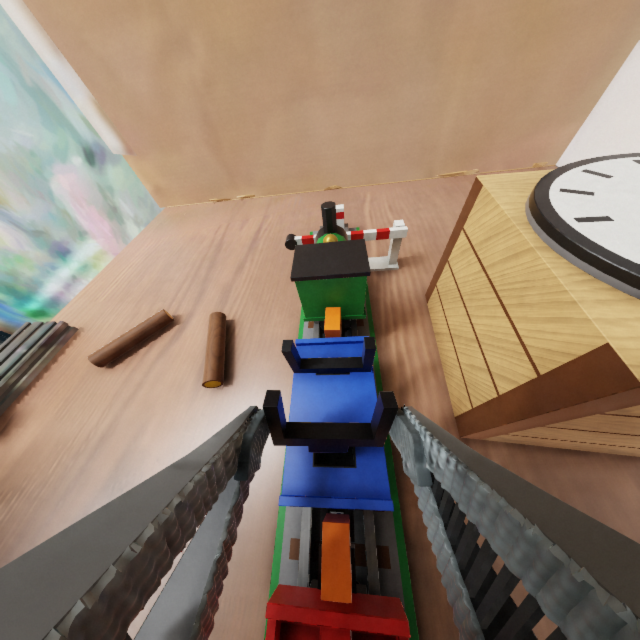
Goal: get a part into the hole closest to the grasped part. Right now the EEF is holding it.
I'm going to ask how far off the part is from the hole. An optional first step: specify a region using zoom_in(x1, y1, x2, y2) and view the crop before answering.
zoom_in(270, 390, 390, 510)
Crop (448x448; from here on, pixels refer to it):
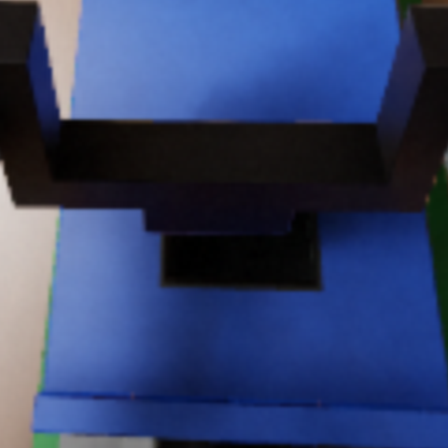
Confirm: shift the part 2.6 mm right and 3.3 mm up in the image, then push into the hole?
Not yet. That move goes the wrong way. Swing the part's back end 7 degrees left and 18 degrees down in the image, pivoting on its leading end. Move the part 2.6 mm right and 3.3 mm down in the image. Then push it straight in.
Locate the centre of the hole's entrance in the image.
(239, 240)
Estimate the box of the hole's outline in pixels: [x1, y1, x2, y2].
[166, 201, 314, 282]
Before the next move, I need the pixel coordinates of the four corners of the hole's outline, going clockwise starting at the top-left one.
(168, 201), (309, 203), (314, 282), (166, 278)
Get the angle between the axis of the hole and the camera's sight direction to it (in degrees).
4
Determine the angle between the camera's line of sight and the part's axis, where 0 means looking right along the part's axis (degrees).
23
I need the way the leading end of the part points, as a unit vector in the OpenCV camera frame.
[0.00, 0.81, 0.58]
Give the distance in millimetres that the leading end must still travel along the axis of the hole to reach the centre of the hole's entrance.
Can't tell exactly when looking along the axis: about 0 to 15 mm. A look from the side would settle it.
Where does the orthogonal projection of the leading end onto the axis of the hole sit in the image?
(234, 236)
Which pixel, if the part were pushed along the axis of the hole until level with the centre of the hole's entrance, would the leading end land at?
(221, 214)
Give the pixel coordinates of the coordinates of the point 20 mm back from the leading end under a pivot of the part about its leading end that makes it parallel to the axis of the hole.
(201, 195)
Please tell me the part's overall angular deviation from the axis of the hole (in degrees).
20
